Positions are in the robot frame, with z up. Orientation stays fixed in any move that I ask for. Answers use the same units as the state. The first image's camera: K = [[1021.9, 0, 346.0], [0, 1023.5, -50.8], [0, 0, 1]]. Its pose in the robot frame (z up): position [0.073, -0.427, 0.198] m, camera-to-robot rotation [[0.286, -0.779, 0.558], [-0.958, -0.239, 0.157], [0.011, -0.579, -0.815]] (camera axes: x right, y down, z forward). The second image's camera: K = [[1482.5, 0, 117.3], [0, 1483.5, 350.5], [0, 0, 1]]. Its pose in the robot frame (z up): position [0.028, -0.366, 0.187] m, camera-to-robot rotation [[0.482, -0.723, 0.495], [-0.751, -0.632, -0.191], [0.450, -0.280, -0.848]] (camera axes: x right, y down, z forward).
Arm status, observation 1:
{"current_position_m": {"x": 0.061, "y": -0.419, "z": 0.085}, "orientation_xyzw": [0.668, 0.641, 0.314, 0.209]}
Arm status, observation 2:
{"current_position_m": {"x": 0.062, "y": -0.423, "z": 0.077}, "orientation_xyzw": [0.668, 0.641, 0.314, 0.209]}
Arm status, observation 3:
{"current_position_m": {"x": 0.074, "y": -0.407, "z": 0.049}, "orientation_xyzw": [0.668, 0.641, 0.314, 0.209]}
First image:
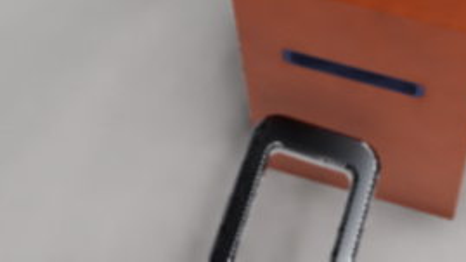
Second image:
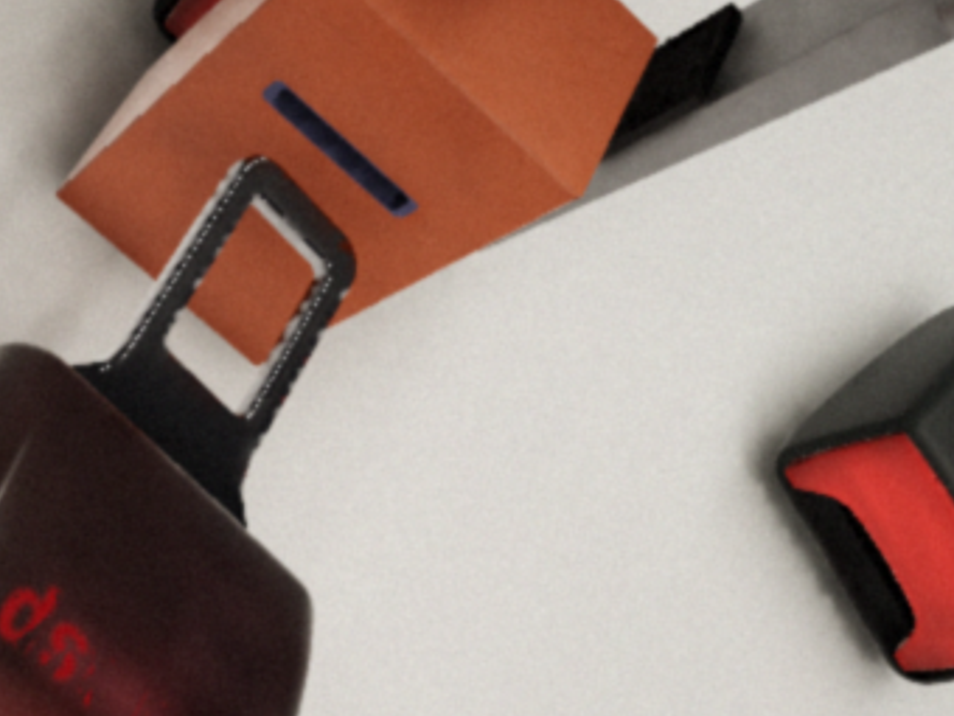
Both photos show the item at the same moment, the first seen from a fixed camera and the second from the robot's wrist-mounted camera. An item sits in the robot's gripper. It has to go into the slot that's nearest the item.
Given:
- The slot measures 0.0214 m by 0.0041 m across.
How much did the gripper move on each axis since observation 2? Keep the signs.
{"x": 0.012, "y": 0.016, "z": -0.028}

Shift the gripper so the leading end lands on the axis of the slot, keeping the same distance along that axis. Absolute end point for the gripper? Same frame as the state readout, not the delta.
{"x": 0.074, "y": -0.408, "z": 0.045}
